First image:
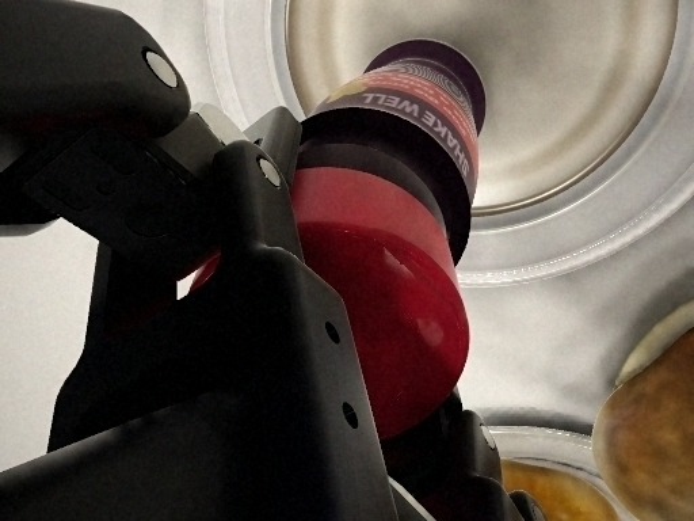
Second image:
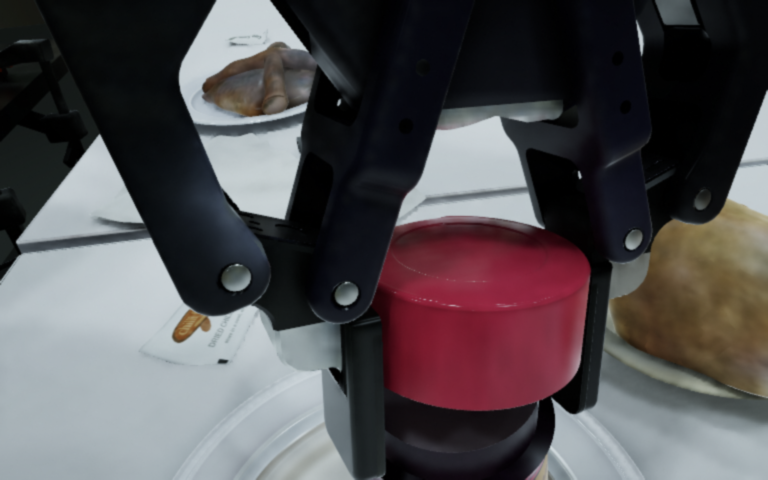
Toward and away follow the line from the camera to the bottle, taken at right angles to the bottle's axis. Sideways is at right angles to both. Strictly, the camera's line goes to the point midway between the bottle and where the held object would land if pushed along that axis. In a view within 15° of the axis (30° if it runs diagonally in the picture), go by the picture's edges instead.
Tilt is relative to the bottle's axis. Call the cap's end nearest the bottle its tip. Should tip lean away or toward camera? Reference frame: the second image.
away
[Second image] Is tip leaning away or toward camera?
toward
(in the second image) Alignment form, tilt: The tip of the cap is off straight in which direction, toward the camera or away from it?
The tip is off straight by 14° toward the camera.
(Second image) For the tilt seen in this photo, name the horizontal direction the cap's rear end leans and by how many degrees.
Right, 3°
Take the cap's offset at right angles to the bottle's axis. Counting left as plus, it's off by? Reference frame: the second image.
-3.5 mm
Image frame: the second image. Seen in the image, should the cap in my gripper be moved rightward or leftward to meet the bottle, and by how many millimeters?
Leftward, 3.5 mm
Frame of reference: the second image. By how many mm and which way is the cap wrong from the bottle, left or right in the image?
3.5 mm right
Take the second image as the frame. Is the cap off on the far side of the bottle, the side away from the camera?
No
